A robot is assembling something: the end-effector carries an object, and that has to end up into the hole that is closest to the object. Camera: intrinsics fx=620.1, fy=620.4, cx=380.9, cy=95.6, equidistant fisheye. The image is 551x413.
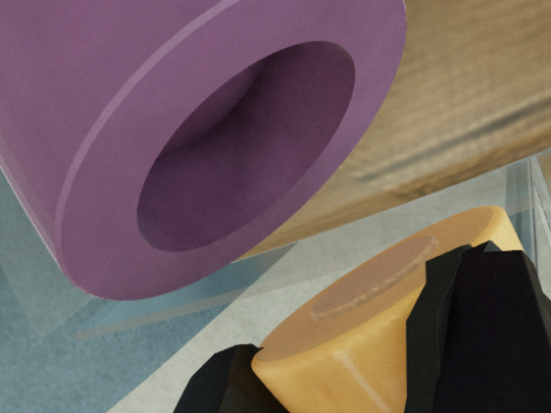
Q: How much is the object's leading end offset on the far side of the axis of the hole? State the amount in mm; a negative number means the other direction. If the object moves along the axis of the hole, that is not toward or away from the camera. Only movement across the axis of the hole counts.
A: 0.4
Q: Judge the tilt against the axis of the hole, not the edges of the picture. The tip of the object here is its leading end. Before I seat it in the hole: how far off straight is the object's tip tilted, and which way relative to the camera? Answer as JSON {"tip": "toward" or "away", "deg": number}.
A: {"tip": "toward", "deg": 20}
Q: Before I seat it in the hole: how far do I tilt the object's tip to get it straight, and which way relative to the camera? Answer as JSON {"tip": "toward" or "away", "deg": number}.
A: {"tip": "away", "deg": 20}
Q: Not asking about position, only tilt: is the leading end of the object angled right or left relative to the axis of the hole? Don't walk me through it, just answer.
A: right
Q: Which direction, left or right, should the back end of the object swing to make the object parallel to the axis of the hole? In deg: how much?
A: 12° right
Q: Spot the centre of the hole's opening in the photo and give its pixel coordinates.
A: [254, 154]
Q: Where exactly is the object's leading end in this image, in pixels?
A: [367, 273]
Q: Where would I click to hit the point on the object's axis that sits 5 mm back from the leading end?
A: [389, 306]
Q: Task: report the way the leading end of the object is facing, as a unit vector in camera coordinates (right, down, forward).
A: [-0.53, -0.85, 0.06]
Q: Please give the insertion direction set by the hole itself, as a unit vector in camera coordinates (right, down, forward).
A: [-0.70, -0.62, 0.35]
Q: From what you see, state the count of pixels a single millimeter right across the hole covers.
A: 7.3
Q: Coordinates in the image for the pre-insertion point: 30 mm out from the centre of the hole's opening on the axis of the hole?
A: [413, 315]
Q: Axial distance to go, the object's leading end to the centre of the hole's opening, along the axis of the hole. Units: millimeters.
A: 22.3 mm
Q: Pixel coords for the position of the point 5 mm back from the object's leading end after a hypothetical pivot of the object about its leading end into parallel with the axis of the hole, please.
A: [396, 301]
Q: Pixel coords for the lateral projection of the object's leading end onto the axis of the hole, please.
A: [368, 272]
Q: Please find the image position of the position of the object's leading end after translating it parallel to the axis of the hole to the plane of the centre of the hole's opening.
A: [254, 156]
